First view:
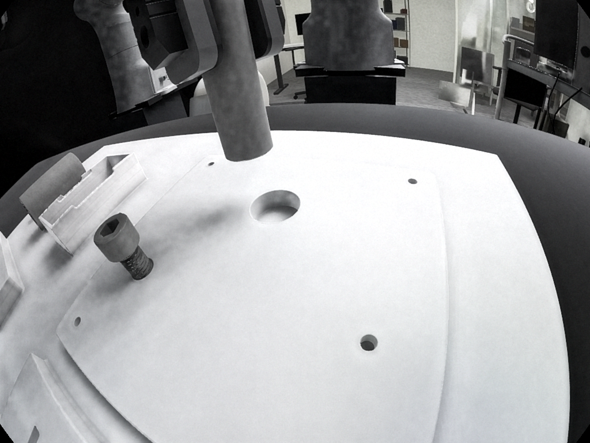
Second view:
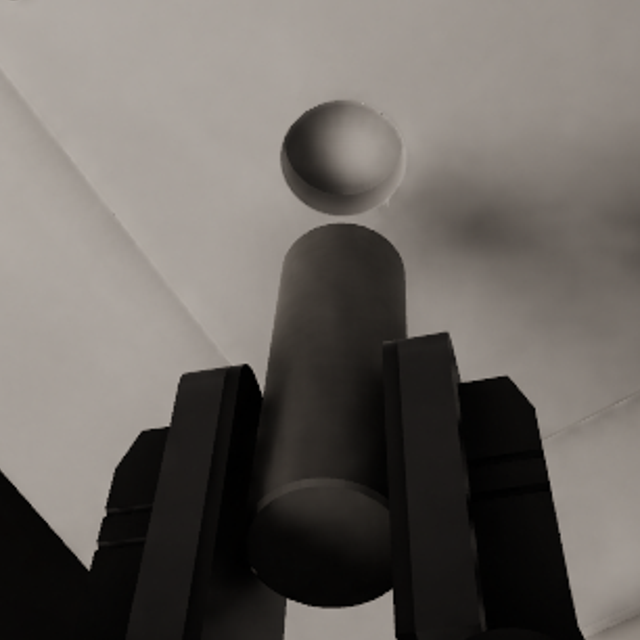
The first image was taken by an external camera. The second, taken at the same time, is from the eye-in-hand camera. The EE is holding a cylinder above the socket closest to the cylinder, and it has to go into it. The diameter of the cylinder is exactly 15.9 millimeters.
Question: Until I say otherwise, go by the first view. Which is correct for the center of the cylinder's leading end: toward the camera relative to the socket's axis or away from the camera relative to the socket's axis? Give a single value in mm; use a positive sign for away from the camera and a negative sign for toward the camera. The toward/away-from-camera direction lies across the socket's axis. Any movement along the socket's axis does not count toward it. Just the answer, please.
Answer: 8

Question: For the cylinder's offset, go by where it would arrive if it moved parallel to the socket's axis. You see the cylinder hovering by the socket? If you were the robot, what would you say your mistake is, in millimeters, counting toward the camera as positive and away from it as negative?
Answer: -8 mm

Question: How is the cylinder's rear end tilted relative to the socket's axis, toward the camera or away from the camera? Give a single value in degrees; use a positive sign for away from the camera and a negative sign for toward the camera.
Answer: 4

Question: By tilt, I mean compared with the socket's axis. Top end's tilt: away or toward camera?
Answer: away

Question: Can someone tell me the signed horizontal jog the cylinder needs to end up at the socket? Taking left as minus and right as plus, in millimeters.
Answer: +4 mm

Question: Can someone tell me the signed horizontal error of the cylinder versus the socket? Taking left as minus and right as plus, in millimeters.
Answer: -4 mm
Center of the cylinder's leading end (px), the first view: [249, 151]
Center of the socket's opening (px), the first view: [274, 205]
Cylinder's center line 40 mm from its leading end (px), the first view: [219, 28]
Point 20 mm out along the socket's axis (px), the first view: [262, 152]
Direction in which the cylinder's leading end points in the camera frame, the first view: [0.15, 0.77, 0.62]
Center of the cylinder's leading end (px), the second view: [343, 275]
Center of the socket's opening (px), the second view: [342, 159]
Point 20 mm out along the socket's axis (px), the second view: [341, 218]
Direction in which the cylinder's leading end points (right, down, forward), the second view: [0.09, -0.44, 0.89]
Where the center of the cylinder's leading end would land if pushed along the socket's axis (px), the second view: [344, 219]
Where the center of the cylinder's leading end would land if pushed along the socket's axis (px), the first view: [260, 194]
